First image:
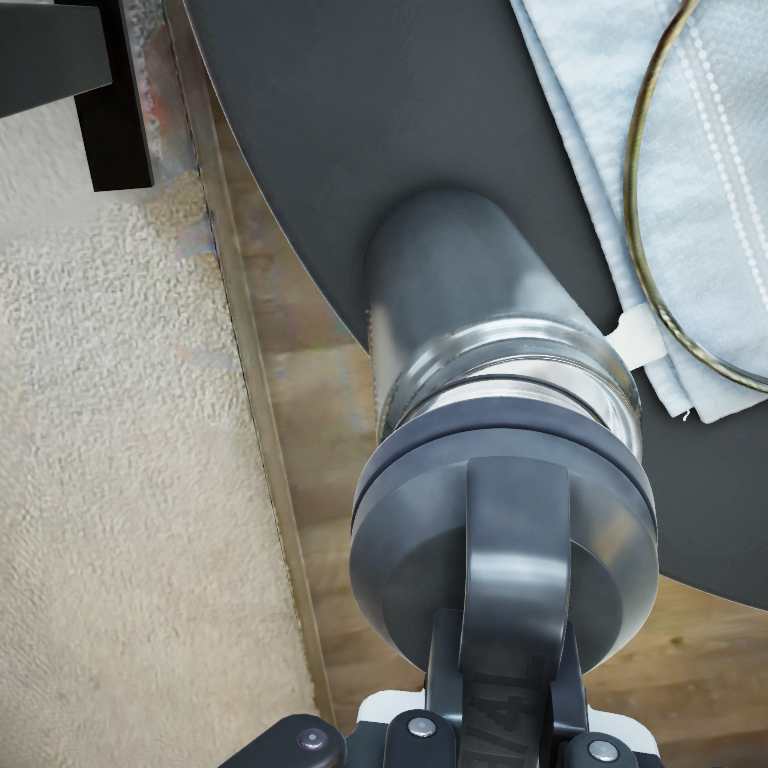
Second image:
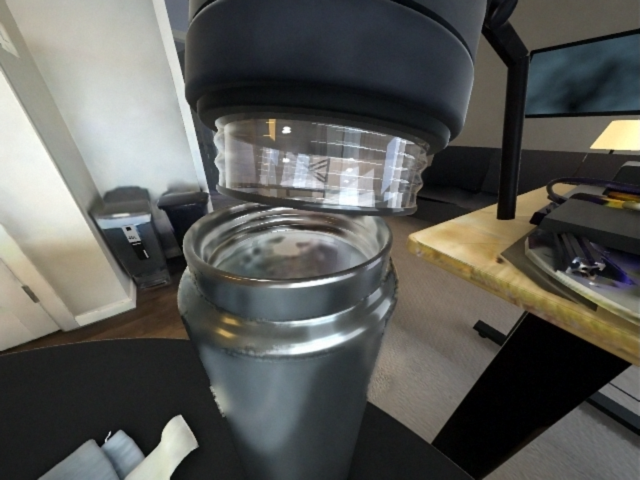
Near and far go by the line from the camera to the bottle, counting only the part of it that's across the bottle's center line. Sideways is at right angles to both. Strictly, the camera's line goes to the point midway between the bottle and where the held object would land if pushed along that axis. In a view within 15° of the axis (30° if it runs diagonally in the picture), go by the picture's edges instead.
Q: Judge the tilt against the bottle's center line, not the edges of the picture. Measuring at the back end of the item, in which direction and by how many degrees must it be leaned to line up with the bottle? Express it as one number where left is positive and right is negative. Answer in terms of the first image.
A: -12°
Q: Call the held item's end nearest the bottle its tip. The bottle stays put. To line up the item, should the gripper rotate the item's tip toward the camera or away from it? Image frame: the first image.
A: Rotate the tip 3° away from the camera.
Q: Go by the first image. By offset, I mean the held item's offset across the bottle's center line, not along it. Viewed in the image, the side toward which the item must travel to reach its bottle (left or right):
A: Right
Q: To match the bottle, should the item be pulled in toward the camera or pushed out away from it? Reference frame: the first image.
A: Pushed out
